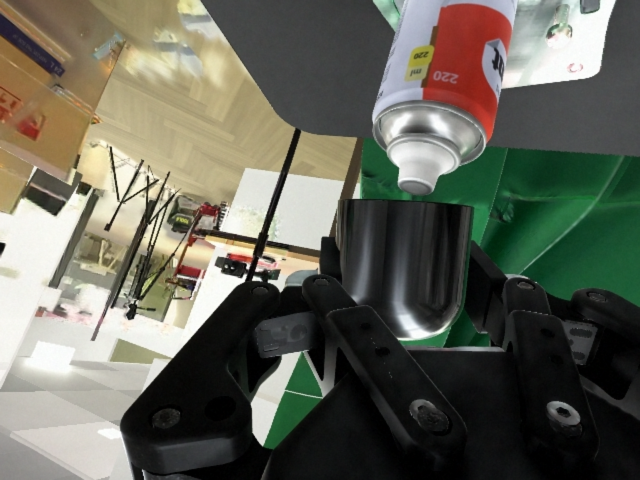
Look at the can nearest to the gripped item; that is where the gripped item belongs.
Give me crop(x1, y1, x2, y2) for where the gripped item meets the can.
crop(270, 80, 560, 370)
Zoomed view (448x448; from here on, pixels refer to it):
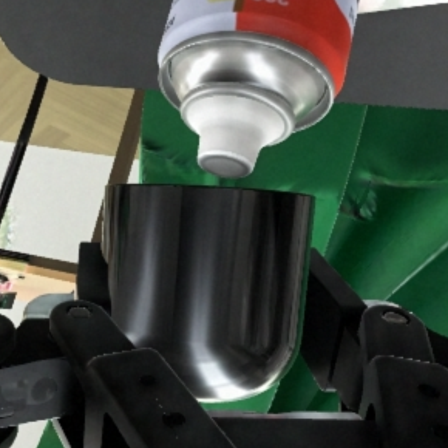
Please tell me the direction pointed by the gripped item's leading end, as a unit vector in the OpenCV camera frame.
[0.06, -1.00, -0.05]
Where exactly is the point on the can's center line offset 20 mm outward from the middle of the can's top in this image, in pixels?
[208, 233]
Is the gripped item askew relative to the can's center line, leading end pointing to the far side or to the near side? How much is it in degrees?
near side, 19 deg
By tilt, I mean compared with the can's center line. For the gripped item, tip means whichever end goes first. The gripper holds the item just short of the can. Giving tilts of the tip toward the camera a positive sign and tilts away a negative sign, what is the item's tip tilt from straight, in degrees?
+19°
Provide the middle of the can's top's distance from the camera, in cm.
17.5 cm
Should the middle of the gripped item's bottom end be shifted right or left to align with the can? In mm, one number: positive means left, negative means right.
-3.0
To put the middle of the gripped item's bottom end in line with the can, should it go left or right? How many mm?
right, 3.0 mm
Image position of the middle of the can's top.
[224, 167]
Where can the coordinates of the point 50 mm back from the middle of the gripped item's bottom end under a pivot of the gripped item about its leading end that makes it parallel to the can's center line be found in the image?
[160, 380]
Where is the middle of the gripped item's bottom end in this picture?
[206, 191]
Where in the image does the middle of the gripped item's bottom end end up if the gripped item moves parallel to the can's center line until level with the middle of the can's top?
[216, 150]
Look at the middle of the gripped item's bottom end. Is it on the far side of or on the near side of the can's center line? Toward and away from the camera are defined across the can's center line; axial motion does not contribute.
near side
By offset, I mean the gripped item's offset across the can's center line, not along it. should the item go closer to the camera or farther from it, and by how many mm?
farther from the camera, 9.2 mm
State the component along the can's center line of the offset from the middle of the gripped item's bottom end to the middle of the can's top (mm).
12.0 mm
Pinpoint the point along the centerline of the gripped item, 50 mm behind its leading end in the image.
[192, 380]
